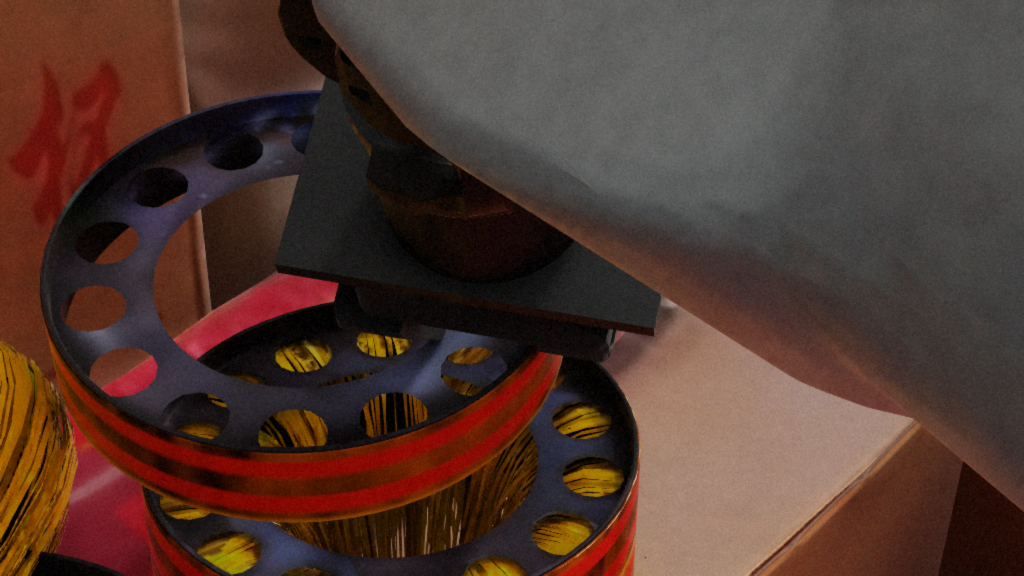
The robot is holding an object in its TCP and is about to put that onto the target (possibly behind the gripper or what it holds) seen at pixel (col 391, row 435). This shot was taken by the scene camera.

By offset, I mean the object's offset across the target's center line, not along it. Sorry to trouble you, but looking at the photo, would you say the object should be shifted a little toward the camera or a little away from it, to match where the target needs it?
toward
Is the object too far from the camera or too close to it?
Too far from the camera, by 15.3 mm.
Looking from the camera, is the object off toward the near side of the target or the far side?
Far side
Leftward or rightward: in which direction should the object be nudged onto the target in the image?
Rightward
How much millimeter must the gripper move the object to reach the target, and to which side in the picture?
23.9 mm to the right
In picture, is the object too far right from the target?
No
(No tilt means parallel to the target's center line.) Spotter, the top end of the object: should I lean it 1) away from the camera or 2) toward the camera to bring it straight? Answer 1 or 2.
1
